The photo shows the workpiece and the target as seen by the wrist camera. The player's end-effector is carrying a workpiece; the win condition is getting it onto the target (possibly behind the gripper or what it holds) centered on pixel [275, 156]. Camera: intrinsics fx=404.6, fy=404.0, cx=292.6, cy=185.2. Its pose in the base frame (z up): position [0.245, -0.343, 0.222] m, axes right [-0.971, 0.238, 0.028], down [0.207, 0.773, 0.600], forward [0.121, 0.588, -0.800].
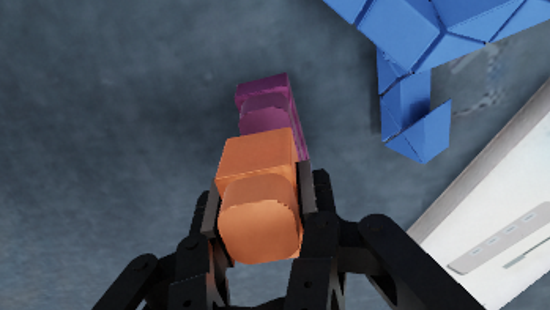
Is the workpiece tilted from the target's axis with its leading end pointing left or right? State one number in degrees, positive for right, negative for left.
1
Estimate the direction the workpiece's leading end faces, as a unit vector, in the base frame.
[0.01, 0.09, -1.00]
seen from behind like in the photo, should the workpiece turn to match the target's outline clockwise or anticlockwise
anticlockwise
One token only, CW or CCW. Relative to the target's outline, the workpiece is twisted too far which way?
CW
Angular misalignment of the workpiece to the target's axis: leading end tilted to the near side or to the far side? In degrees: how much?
Far side, 5°
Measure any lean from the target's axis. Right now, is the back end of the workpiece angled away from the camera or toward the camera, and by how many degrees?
Toward the camera, 5 degrees
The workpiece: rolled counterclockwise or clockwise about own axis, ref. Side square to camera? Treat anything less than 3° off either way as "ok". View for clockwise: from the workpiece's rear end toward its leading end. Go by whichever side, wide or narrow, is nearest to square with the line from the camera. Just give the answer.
Counterclockwise
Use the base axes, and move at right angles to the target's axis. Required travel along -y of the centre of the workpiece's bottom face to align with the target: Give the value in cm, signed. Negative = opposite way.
-0.04
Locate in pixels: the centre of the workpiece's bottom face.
(274, 188)
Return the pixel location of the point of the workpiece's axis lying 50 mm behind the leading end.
(270, 255)
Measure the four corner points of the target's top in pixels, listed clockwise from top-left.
(233, 115), (286, 102), (311, 191), (265, 201)
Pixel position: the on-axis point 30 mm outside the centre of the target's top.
(274, 188)
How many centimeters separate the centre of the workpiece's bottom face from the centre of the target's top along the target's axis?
3.08 cm
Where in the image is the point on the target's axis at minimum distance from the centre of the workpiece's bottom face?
(274, 189)
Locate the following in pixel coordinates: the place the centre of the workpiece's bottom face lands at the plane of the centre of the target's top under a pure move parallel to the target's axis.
(274, 155)
